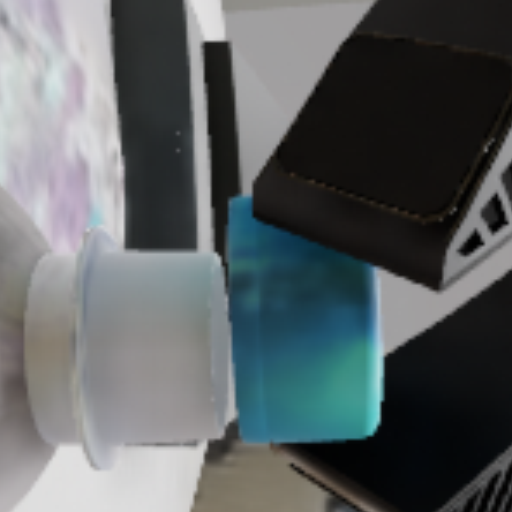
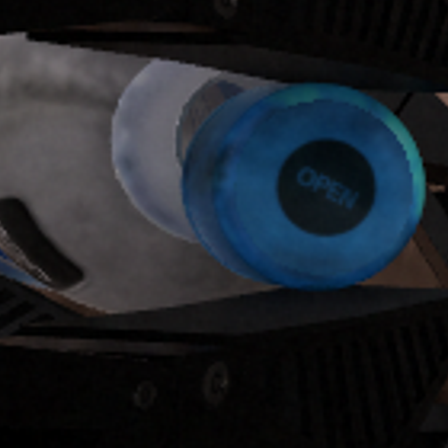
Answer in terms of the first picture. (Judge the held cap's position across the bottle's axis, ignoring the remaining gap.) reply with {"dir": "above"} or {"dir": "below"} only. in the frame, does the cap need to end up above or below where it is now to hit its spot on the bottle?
{"dir": "below"}
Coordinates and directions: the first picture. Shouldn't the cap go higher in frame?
No
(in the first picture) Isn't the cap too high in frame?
Yes
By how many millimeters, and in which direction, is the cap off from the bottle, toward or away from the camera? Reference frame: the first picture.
6 mm toward the camera
